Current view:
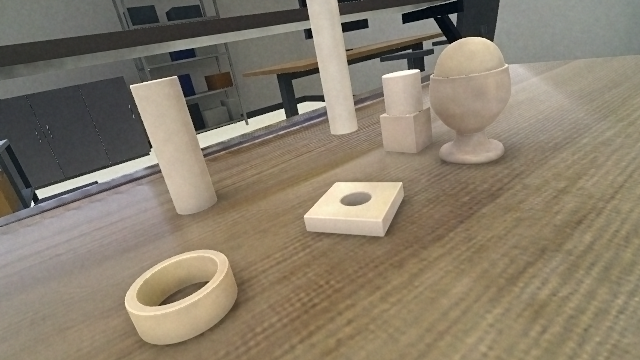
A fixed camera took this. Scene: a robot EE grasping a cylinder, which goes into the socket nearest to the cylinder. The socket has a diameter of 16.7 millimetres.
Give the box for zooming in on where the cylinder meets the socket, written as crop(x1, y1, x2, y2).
crop(210, 0, 430, 220)
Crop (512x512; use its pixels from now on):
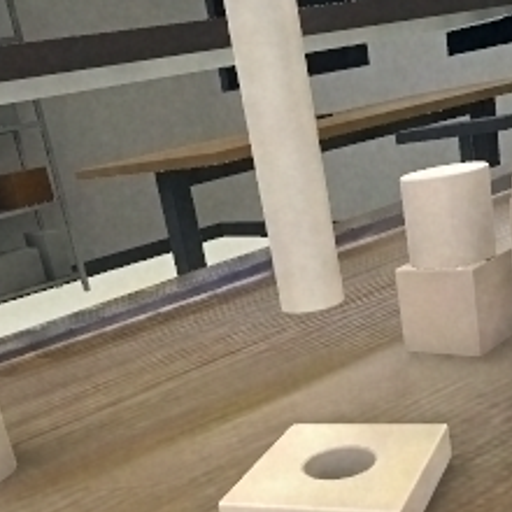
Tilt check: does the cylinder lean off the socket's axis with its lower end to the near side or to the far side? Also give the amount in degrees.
near side, 1°
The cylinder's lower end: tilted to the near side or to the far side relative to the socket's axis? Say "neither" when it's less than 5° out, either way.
neither
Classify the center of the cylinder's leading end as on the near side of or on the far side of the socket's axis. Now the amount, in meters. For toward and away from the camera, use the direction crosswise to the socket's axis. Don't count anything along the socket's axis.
far side, 0.0114 m
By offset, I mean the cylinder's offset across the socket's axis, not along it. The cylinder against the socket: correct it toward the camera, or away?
toward the camera
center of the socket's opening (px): [339, 461]
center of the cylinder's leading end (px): [313, 304]
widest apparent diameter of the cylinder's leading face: 63 px
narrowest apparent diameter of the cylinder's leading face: 14 px
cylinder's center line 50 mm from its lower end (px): [273, 79]
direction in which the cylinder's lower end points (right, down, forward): [0.20, 0.92, 0.34]
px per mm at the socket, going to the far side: 1.8
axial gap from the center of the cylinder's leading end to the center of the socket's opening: 0.0359 m
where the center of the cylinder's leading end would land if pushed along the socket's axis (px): [336, 443]
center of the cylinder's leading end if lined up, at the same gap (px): [315, 316]
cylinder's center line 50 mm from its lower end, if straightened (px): [275, 78]
